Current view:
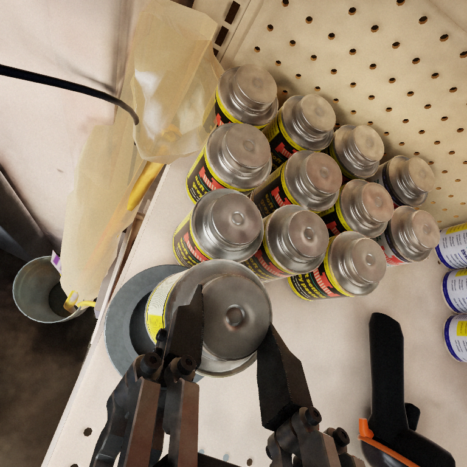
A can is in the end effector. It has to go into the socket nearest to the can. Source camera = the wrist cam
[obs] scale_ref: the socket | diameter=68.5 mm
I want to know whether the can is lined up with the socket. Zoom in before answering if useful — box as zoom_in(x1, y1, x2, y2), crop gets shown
zoom_in(90, 190, 300, 400)
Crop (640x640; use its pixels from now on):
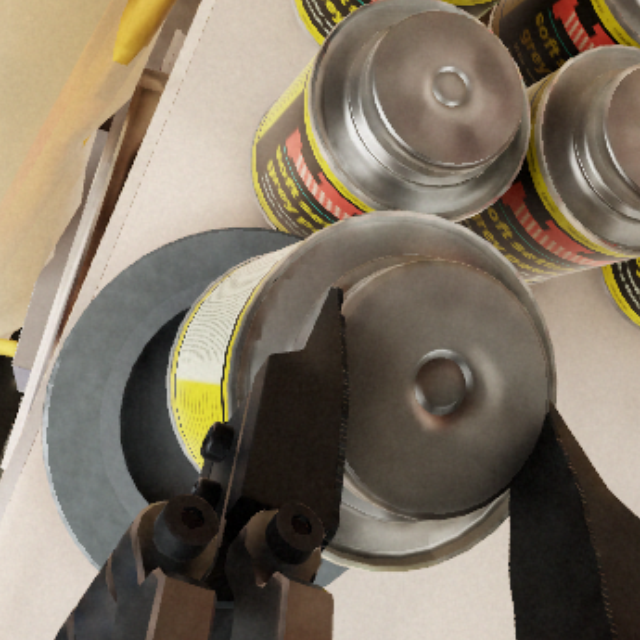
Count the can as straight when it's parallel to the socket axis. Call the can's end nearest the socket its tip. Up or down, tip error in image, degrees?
Up 2°
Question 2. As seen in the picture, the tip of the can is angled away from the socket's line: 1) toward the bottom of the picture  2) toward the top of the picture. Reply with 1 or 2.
2
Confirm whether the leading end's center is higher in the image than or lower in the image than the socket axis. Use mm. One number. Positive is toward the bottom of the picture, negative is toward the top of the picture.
-10
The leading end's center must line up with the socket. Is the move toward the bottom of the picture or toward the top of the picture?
Down
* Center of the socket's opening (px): [246, 412]
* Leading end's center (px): [295, 376]
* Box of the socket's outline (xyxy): [120, 292, 360, 542]
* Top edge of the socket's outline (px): [252, 290]
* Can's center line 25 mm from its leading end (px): [322, 377]
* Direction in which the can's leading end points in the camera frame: [-0.40, 0.21, 0.89]
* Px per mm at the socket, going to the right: 3.5
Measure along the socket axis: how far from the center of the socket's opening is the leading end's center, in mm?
Can't tell exactly when looking along the axis: roughly 13 to 42 mm. A look from the side would help.
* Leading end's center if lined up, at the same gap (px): [266, 413]
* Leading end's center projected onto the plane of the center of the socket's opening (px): [273, 377]
